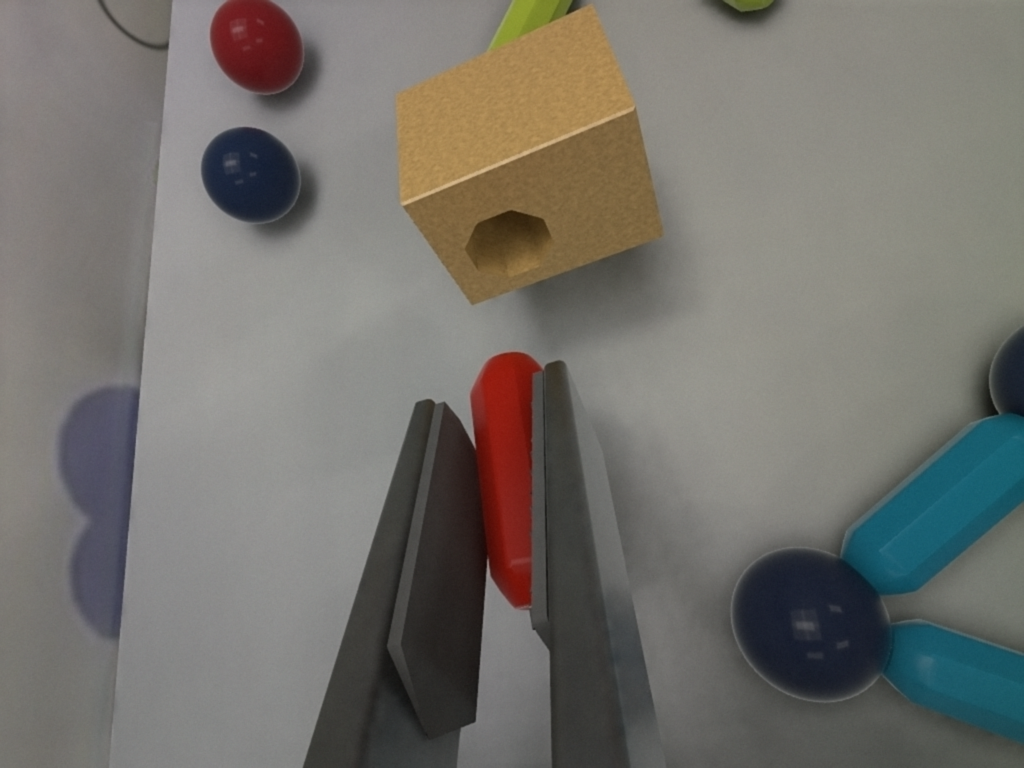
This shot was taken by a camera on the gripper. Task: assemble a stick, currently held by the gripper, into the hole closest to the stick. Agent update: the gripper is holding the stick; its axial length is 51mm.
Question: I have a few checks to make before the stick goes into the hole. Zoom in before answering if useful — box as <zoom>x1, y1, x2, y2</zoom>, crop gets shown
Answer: <zoom>360, 90, 790, 520</zoom>
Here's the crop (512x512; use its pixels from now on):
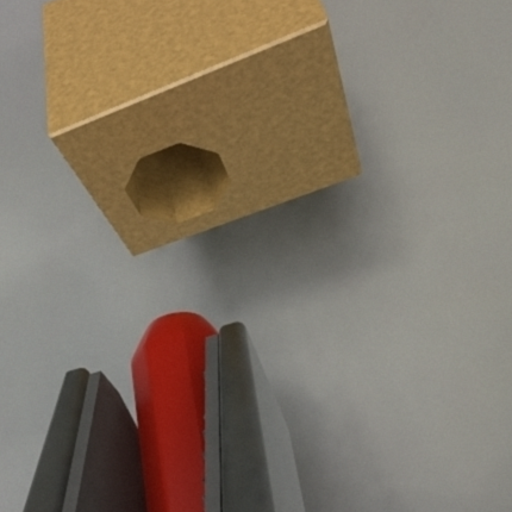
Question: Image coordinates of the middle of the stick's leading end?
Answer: x=176, y=326
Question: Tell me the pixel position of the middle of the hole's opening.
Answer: x=178, y=185
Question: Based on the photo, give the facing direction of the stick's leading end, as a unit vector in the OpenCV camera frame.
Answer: [-0.13, -0.88, 0.45]
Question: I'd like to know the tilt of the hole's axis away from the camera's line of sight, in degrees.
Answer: 44.0°
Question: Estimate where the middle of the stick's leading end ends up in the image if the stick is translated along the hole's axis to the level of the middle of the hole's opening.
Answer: x=163, y=241
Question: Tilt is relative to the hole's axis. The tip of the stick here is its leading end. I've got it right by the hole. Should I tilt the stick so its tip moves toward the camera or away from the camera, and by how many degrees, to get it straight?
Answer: Tip away from the camera, 6.6°
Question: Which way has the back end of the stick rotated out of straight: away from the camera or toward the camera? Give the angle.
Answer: Away from the camera, 6.6°
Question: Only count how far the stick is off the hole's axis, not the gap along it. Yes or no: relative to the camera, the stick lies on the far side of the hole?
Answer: Yes
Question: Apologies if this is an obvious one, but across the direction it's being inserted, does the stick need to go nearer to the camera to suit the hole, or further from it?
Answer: nearer
